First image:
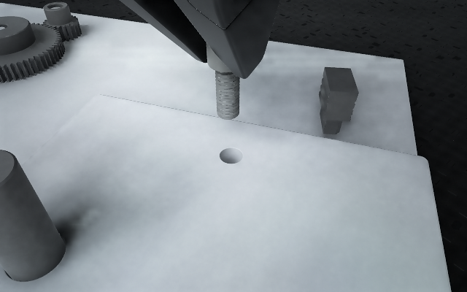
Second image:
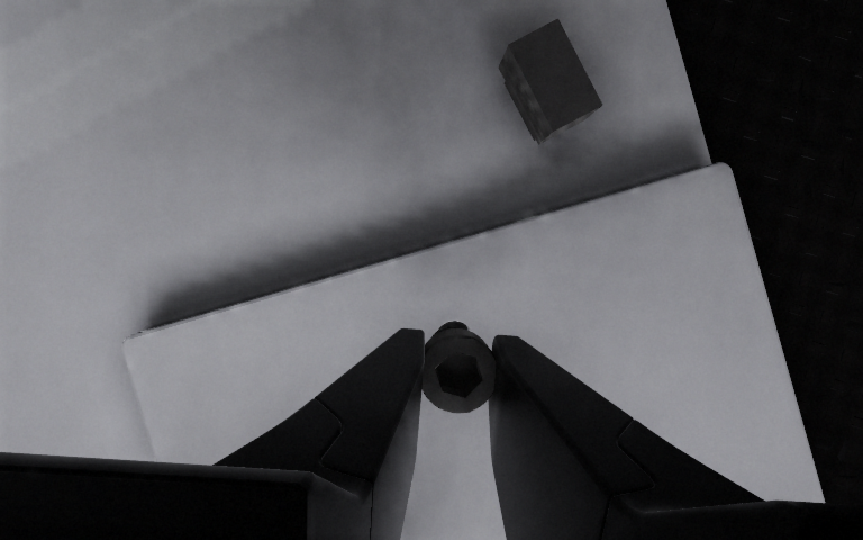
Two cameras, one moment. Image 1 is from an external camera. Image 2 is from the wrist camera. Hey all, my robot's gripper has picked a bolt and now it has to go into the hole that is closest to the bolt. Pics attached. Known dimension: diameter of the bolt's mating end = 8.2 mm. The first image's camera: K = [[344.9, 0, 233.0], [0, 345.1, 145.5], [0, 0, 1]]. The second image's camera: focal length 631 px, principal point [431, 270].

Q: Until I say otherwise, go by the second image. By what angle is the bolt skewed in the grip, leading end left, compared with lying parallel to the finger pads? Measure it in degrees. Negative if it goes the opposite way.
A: 0
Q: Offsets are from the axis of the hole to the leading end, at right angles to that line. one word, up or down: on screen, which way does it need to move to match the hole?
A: down
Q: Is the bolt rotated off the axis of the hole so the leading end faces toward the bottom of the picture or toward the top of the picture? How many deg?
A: 1 deg up
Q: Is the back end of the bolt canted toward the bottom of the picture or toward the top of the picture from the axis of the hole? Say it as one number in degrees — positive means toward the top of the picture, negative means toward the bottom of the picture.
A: -1
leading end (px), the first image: [228, 112]
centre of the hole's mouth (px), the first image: [231, 155]
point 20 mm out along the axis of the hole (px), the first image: [231, 114]
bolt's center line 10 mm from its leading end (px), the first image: [227, 89]
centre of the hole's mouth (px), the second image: [454, 340]
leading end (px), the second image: [449, 346]
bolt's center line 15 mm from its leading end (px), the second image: [453, 359]
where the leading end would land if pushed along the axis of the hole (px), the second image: [444, 335]
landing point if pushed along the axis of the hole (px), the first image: [227, 151]
